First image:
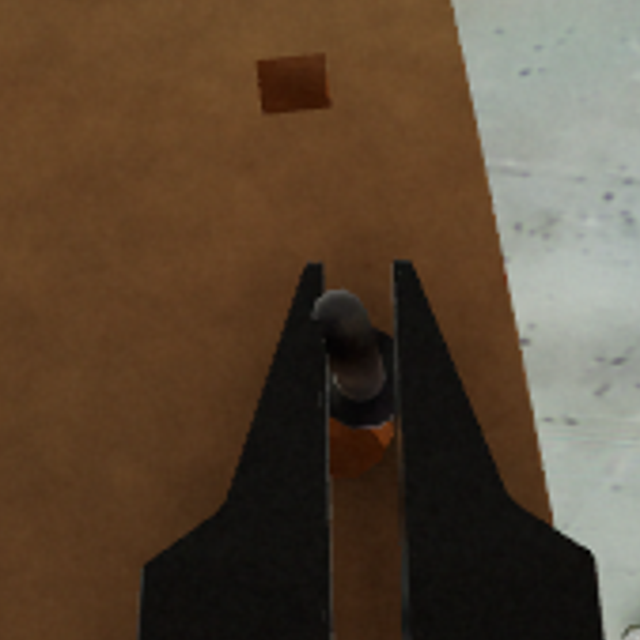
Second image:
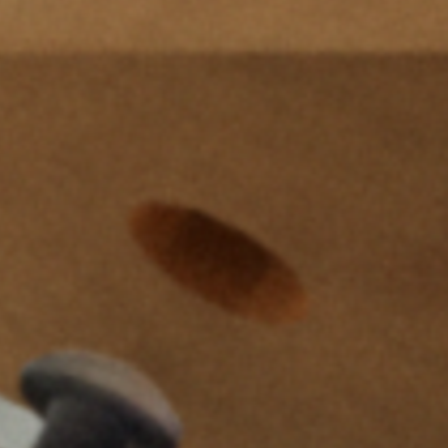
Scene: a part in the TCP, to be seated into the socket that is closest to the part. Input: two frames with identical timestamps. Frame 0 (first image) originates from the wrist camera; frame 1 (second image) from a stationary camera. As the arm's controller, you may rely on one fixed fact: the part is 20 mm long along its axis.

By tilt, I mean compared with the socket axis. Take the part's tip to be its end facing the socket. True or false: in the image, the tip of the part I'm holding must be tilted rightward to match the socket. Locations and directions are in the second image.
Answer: True

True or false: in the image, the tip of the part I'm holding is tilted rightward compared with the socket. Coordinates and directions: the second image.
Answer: False

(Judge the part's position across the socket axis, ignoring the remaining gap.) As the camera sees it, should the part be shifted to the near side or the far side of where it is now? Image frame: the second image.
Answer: the far side

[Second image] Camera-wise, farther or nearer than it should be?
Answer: Nearer

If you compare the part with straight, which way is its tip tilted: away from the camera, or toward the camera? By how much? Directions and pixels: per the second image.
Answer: Away from the camera, 8 degrees

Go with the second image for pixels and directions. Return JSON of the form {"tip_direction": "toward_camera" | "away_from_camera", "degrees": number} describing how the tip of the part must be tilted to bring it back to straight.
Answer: {"tip_direction": "toward_camera", "degrees": 8}
